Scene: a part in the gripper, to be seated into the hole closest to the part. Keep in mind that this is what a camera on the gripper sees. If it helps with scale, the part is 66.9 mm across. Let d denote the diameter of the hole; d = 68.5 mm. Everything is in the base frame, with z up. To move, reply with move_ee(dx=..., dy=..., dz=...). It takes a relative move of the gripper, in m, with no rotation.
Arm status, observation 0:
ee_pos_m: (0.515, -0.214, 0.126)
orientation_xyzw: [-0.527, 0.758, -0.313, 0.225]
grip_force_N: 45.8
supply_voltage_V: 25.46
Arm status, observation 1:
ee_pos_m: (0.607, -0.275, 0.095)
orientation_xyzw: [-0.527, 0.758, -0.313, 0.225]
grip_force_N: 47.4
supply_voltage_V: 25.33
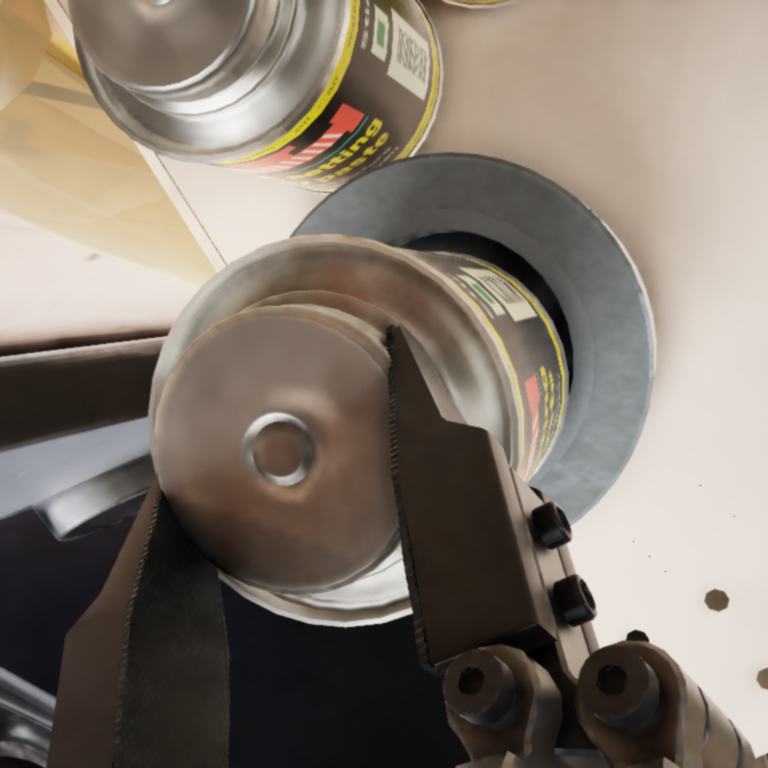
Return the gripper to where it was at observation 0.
move_ee(dx=-0.092, dy=0.061, dz=0.031)
